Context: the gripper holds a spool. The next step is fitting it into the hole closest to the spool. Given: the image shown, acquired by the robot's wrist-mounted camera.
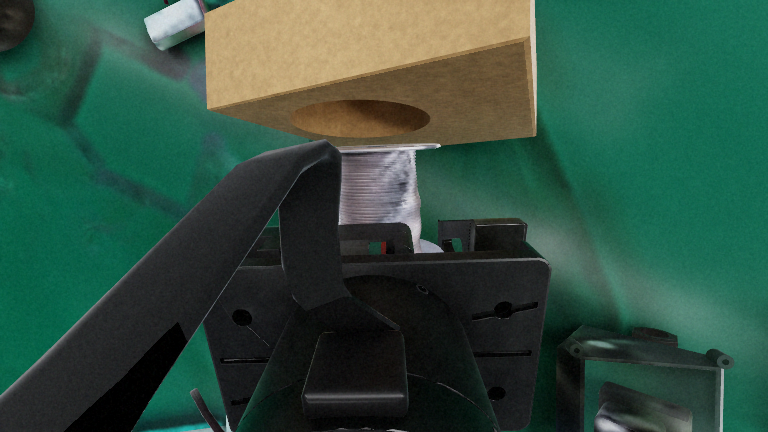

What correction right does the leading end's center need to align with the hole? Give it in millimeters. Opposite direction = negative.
-5.4

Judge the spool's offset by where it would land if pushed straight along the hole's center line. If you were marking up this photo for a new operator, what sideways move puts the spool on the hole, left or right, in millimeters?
Left, 5.4 mm

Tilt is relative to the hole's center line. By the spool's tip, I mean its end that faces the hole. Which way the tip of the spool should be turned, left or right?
It should be turned to the right.

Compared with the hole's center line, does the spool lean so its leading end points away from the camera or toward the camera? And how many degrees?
12° toward

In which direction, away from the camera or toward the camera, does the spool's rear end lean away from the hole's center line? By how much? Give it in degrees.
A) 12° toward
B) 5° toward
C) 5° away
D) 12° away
D
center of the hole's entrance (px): [360, 122]
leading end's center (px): [371, 145]
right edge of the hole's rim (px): [429, 123]
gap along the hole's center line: 11.1 mm
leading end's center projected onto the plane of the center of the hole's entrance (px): [371, 123]
